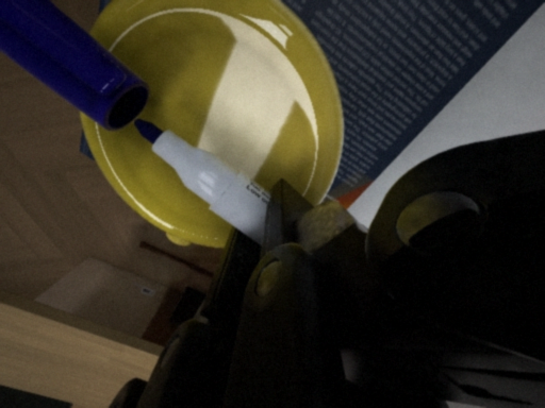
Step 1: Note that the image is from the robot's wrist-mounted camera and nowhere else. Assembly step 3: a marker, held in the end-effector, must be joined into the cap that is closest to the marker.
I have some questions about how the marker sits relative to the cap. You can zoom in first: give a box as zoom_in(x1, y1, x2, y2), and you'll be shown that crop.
zoom_in(50, 10, 220, 180)
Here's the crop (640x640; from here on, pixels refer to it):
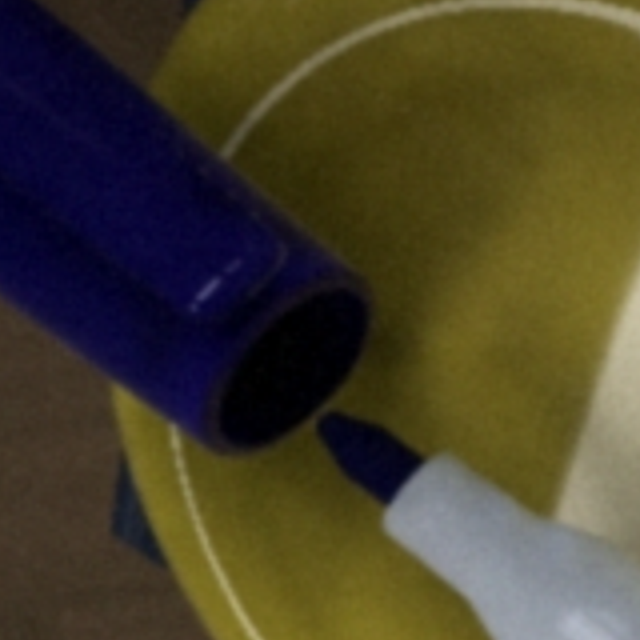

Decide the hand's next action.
It's lined up and straight, so push it straight in.

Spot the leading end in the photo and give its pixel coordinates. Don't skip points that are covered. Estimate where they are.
(319, 416)

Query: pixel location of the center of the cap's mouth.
(297, 370)

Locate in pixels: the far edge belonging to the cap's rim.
(329, 397)

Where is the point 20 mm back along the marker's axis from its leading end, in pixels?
(565, 605)

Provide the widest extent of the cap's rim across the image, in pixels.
196 px

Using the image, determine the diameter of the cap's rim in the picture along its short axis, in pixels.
93 px

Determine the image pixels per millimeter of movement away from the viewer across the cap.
7.0

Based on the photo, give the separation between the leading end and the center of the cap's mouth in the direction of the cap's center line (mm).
2.7 mm

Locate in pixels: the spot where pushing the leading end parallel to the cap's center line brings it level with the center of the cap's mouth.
(281, 387)

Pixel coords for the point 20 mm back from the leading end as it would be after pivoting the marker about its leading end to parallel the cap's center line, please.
(564, 607)

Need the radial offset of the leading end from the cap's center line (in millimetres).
1.6 mm
